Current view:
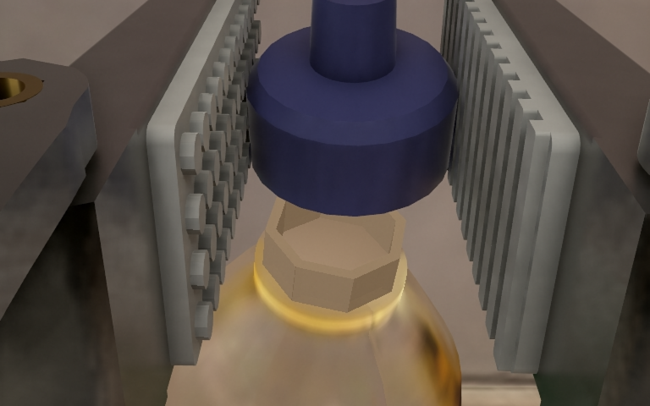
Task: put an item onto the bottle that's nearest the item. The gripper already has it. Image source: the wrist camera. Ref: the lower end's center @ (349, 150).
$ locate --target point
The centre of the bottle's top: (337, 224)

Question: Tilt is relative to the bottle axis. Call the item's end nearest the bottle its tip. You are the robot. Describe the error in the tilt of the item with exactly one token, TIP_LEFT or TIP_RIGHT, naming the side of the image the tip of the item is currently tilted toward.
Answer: TIP_RIGHT
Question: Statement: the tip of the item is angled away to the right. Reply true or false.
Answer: true
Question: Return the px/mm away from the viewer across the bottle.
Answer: 5.0
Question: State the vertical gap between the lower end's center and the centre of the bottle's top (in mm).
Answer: 13.3
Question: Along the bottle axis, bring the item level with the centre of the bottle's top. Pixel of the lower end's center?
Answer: (337, 225)
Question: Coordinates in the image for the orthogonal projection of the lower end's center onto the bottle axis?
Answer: (349, 149)
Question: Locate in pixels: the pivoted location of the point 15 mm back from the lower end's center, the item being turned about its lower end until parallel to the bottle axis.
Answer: (366, 46)
